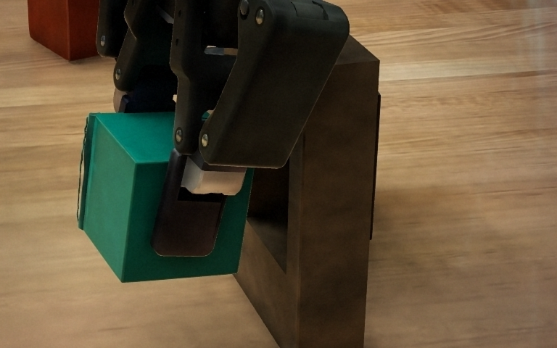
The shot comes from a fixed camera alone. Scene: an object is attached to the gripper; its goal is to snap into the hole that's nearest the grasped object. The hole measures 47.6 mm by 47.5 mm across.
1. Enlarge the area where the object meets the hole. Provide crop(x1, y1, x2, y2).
crop(40, 0, 380, 340)
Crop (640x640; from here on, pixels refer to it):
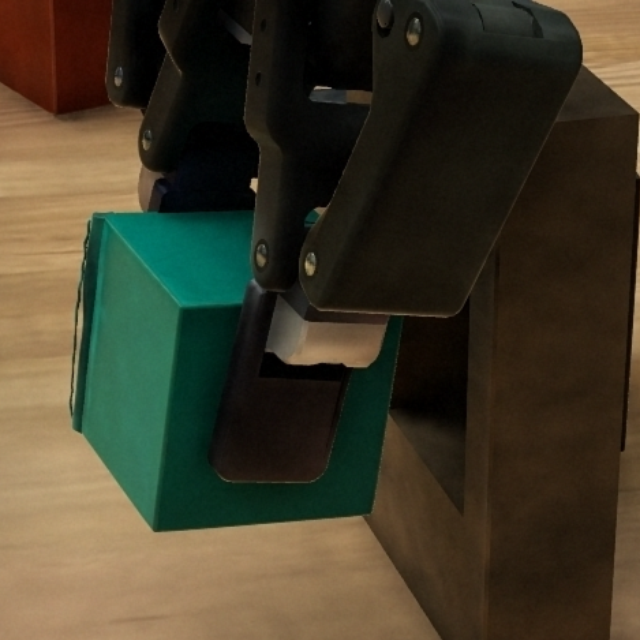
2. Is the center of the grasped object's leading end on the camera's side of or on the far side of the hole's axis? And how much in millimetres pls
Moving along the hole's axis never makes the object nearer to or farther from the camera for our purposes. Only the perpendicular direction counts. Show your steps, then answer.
Leading end at [342, 358], hole at [425, 354]
Gap along the axis ≈ 17.3 mm
Pushed straight in, it lands at [428, 347]
Its miss has a component of 3.6 px towards the camera
Scale that way ≈ 1.54 px/mm
Offset = 3.6 / 1.54 = 2.3 mm
So: Camera's side, 2.3 mm
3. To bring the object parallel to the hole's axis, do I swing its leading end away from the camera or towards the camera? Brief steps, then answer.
If it were straight, the object would be seen about 75° from end-on
It's seen about 66° from end-on
Its tail end leans 75 - 66 = 9° towards the camera, so its leading end points away from the camera
So: Towards
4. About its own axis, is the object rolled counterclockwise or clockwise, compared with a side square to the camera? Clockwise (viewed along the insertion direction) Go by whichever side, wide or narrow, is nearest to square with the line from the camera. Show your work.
Across its leading end, its midline runs from [327, 463] to [358, 249]
Square to the camera, that would run from [348, 475] to [336, 240]
So it's rolled about 26° clockwise
So: Clockwise
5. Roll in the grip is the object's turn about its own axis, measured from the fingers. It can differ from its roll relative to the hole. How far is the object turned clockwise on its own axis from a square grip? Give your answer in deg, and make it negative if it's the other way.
0
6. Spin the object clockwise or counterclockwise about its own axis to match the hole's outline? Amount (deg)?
Counterclockwise, 1°
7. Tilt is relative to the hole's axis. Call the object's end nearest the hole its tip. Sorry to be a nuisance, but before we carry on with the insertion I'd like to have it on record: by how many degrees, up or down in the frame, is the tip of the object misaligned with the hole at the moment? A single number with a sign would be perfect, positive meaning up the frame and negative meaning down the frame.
-4°
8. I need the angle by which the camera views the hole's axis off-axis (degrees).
73°
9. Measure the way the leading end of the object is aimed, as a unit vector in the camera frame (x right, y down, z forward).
[0.89, -0.04, 0.45]
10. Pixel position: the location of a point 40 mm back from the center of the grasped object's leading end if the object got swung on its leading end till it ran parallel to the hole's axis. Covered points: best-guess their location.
[137, 384]
